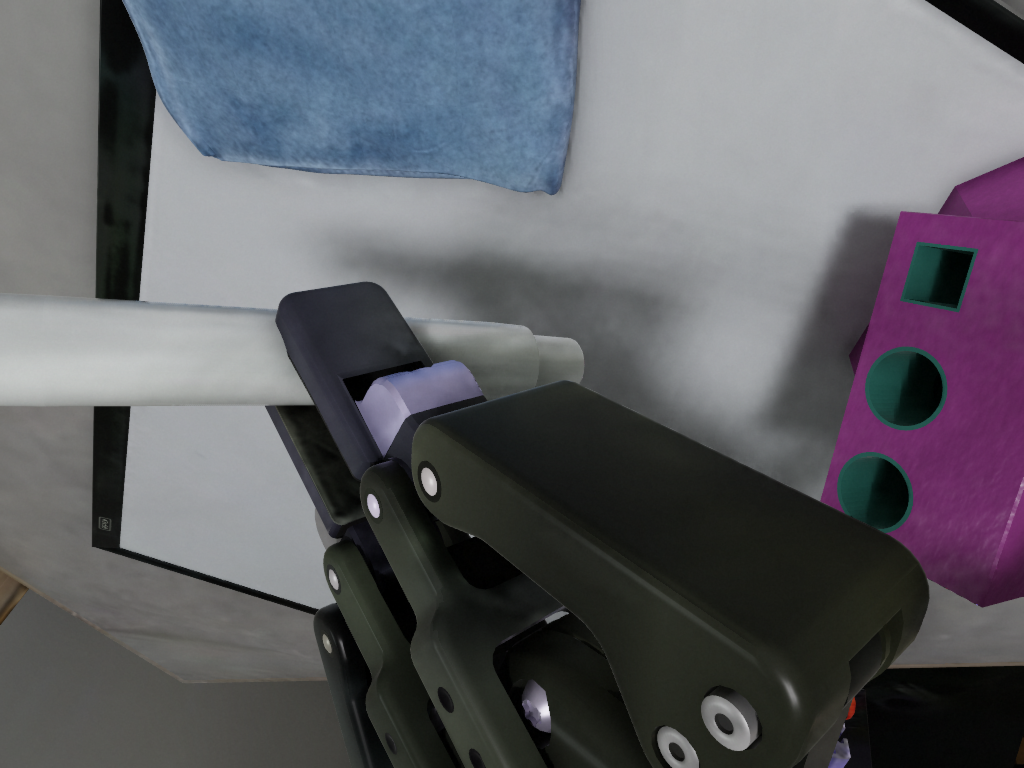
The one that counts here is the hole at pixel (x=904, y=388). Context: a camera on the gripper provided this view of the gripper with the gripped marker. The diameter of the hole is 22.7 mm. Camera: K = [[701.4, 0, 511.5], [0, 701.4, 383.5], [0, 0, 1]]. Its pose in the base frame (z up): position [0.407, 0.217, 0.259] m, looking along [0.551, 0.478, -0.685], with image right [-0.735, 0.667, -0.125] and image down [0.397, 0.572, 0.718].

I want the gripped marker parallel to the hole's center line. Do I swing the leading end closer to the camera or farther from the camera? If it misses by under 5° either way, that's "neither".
neither
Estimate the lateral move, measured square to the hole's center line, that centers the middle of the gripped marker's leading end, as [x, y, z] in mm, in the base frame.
[-9.6, 1.3, 10.3]
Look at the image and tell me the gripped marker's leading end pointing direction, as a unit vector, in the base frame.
[-0.37, 0.82, -0.43]
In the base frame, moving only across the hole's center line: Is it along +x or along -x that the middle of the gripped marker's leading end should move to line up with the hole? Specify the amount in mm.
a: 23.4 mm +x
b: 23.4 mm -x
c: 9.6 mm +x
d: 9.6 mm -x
d
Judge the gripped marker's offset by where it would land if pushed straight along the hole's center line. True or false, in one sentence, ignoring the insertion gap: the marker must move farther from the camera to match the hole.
False, it must not move farther from the camera.
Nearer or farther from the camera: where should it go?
nearer
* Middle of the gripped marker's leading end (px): (570, 365)
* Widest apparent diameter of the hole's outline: 75 px
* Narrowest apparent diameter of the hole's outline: 73 px
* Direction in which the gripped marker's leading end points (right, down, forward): [0.88, 0.01, 0.48]
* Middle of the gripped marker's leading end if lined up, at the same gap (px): (604, 383)
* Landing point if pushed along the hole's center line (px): (863, 374)
